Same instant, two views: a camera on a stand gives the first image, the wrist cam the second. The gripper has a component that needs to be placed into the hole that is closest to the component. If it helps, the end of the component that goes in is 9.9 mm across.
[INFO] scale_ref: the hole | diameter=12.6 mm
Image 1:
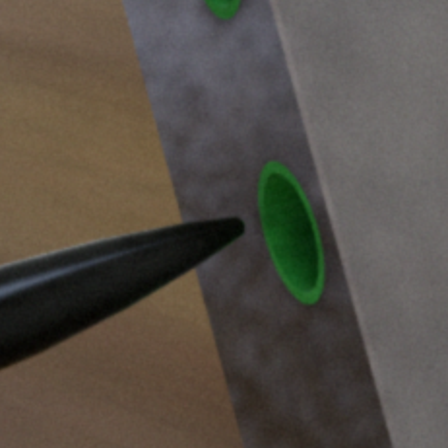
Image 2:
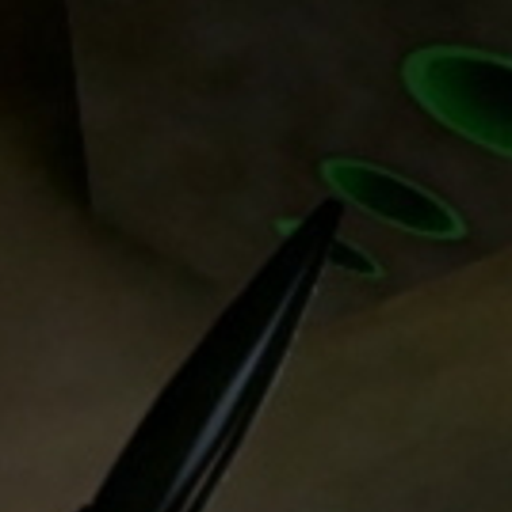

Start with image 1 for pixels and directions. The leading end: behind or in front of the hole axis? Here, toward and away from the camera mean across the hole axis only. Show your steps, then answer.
Image 1: leading end at [245, 223], hole at [289, 233]
Image 2: leading end at [338, 197], hole at [391, 200]
Let g be the gap along the axis, d the offset away from image 1's camera, and s the offset downward in image 1
s ≈ -2.2 mm
In image 1 it looks 4.2 mm out along the axis: 0.93 g + 0.36 d = 4.2
In image 2 it looks -4.4 mm across the axis (right is positive): -1.0 d - 0.08 s = -4.4
Solving: g = 2.7 mm, d = 4.6 mm
Answer: Behind
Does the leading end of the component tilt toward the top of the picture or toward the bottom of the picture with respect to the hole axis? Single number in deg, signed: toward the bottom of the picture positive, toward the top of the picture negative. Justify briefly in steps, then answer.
Leading end at [245, 223]
20 mm back along its center line: [68, 291]
If it were straight, that would be at [64, 274]
The difference has a component of 16.7 px toward the bottom of the picture
At about 9.98 px/mm, that's 16.7 / 9.98 = 1.7 mm
Its tail end leans asin(1.7 / 20) = 5° that way, so its leading end points toward the top of the picture
Answer: -5
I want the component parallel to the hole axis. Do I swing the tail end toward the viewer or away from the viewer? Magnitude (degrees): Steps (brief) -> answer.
Leading end at [245, 223]
20 mm back along its center line: [68, 291]
If it were straight, that would be at [64, 274]
The difference has a component of 2.0 px away from the viewer
At about 2.06 px/mm, that's 2.0 / 2.06 = 1.0 mm
Its tail end leans asin(1.0 / 20) = 3° that way, so its leading end points toward the viewer
Answer: 3° toward
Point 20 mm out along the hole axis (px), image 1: [106, 286]
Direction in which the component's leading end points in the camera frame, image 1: [0.90, -0.33, 0.28]
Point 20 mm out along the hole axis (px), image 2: [291, 380]
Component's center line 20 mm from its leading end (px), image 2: [227, 376]
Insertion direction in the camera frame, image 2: [0.48, -0.88, 0.01]
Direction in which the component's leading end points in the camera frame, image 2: [0.52, -0.85, -0.08]
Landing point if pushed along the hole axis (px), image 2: [352, 172]
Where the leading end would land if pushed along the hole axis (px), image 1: [268, 216]
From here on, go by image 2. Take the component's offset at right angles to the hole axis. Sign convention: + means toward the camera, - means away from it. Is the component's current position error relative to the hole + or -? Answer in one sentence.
The error is +.
